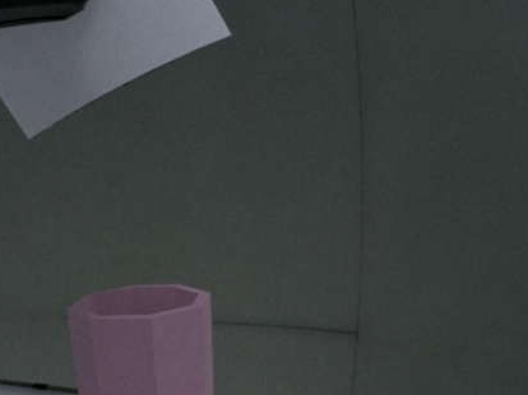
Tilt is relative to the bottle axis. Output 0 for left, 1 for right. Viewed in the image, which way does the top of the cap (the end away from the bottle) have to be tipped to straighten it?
1
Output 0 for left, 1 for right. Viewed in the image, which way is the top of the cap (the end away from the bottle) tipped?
0
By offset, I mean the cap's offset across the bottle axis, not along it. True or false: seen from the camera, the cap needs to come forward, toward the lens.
False
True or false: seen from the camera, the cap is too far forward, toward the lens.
True
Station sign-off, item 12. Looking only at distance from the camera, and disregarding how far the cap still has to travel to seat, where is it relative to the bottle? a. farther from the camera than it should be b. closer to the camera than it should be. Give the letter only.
b
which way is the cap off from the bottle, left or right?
right
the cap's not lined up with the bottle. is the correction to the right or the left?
to the left
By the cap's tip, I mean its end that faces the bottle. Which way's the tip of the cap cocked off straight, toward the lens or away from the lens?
Away
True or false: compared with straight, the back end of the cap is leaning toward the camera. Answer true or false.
true
